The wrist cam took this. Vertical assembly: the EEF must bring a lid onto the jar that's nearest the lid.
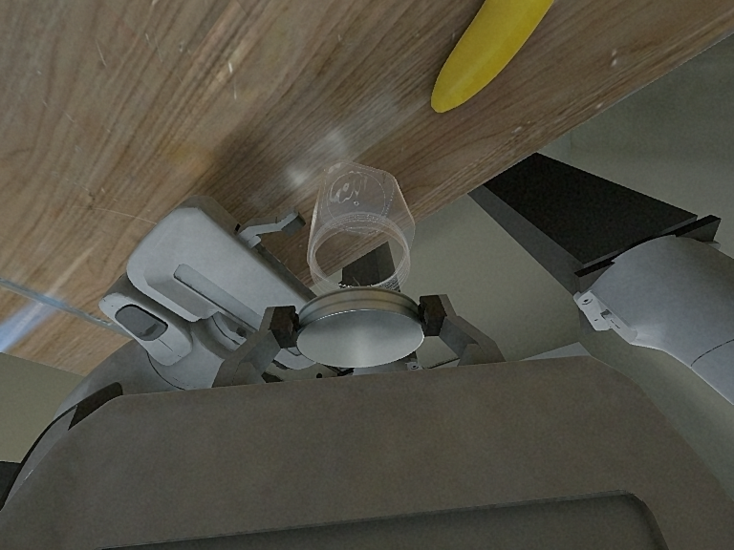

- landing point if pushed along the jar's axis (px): (357, 287)
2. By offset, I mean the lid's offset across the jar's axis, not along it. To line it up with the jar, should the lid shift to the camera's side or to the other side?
the camera's side
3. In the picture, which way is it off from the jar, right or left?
left
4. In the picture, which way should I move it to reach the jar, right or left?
right
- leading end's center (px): (359, 323)
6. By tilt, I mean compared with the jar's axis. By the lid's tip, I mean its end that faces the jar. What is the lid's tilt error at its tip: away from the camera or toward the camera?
The tip is off by 8° toward the camera.
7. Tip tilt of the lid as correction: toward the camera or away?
As correction, the tip should be tilted 8° away from the camera.
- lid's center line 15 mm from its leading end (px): (360, 344)
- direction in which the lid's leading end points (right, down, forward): [-0.07, -0.75, 0.66]
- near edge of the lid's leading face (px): (357, 285)
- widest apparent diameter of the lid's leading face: 124 px
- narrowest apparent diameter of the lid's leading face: 64 px
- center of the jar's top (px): (361, 271)
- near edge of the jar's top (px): (358, 225)
